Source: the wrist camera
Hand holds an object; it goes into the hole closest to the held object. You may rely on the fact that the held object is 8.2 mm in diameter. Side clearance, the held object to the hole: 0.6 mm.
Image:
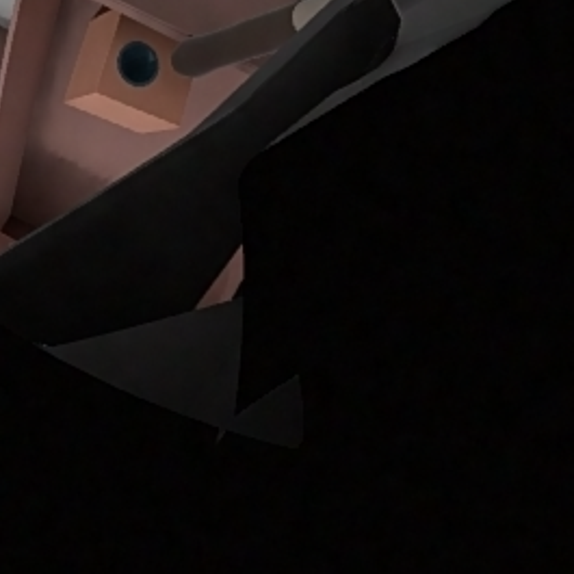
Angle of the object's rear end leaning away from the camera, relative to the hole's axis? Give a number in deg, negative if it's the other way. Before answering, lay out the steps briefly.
If it were straight, the object would be seen about 31° from end-on
It's seen about 26° from end-on
Its rear end leans 31 - 26 = 5° towards the camera, so its leading end points away from the camera
=> -5
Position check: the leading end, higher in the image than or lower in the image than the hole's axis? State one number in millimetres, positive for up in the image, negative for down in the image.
-2.5
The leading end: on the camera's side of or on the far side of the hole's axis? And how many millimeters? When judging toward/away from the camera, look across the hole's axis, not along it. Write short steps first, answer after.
Leading end at (185, 60), hole at (138, 64)
Gap along the axis ≈ 26.6 mm
Pushed straight in, it lands at (132, 77)
Its miss has a component of 10.1 px towards the camera
Scale that way ≈ 3.67 px/mm
Offset = 10.1 / 3.67 = 2.8 mm
=> 2.8 mm to the camera's side
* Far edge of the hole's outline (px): (154, 58)
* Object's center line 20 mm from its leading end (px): (230, 45)
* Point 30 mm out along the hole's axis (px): (200, 42)
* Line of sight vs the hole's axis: 27 deg
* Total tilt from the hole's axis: 5 deg
